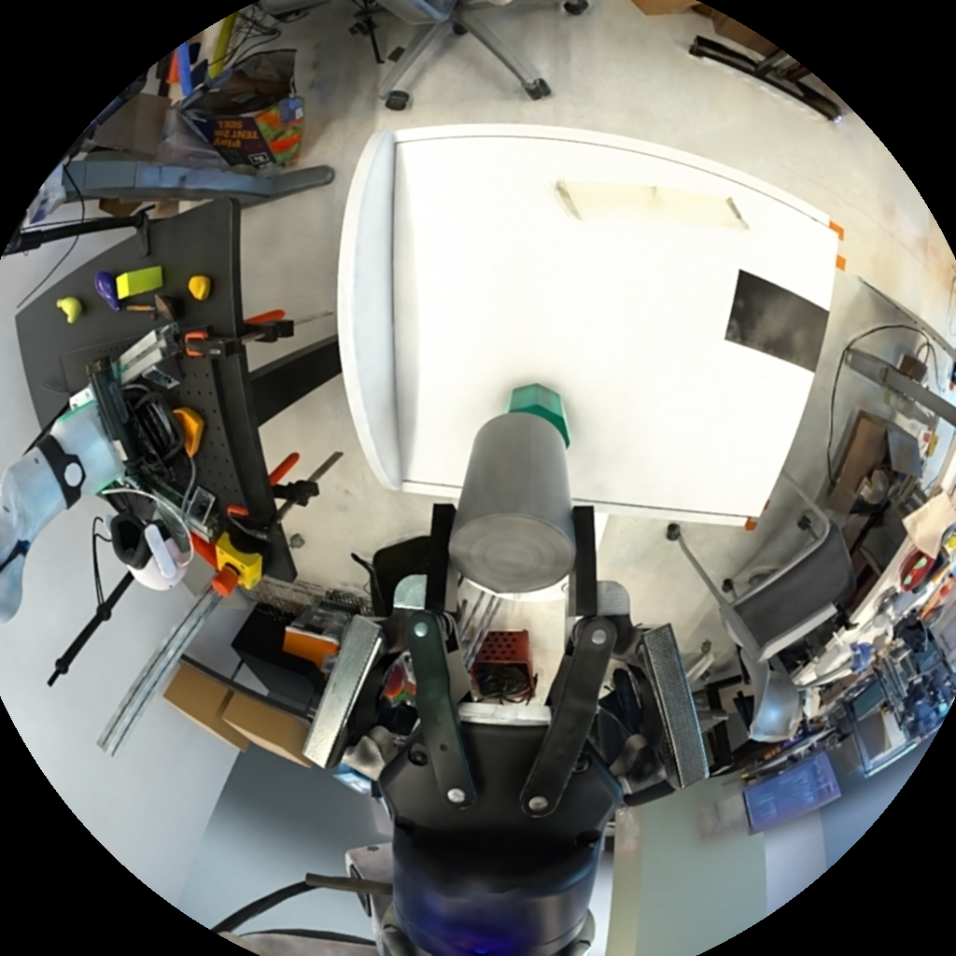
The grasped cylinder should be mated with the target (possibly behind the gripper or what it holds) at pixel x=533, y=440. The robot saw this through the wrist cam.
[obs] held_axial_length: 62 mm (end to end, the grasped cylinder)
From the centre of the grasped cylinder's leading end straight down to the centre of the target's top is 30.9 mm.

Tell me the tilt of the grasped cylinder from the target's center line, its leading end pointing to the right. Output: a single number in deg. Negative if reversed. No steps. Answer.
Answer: -1
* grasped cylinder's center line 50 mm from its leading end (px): [513, 533]
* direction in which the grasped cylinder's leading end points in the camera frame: [0.12, -0.64, 0.76]
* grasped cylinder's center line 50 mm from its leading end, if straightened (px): [511, 519]

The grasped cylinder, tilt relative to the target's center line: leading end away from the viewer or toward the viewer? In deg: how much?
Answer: toward, 8 degrees

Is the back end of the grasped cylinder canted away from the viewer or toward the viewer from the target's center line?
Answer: away

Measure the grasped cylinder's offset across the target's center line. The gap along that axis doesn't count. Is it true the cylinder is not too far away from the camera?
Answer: Yes

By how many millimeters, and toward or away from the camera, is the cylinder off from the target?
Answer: 8 mm toward the camera.
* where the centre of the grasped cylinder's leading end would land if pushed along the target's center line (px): [521, 425]
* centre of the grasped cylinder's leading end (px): [519, 452]
